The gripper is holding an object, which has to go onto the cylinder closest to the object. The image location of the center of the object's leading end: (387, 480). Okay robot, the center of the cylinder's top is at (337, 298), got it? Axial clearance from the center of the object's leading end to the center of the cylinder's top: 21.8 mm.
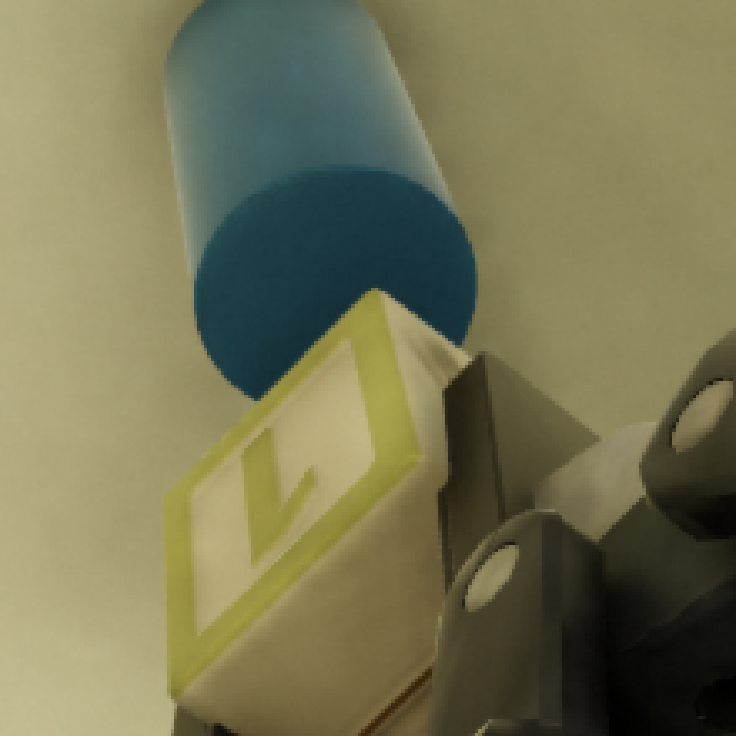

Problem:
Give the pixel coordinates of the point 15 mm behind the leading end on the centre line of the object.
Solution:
(409, 573)
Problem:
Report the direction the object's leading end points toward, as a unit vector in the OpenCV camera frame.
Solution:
[-0.07, -0.41, 0.91]
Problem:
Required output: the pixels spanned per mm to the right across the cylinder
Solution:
10.0
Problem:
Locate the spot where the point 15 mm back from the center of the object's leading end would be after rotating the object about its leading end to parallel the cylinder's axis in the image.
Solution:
(413, 574)
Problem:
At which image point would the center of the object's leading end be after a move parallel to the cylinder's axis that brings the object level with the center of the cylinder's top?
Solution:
(354, 364)
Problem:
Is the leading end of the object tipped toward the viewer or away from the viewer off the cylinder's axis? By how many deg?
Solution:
1° away
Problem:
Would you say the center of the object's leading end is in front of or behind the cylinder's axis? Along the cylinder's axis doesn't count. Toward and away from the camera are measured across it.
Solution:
Behind
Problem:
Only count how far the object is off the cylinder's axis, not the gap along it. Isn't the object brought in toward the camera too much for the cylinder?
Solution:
No
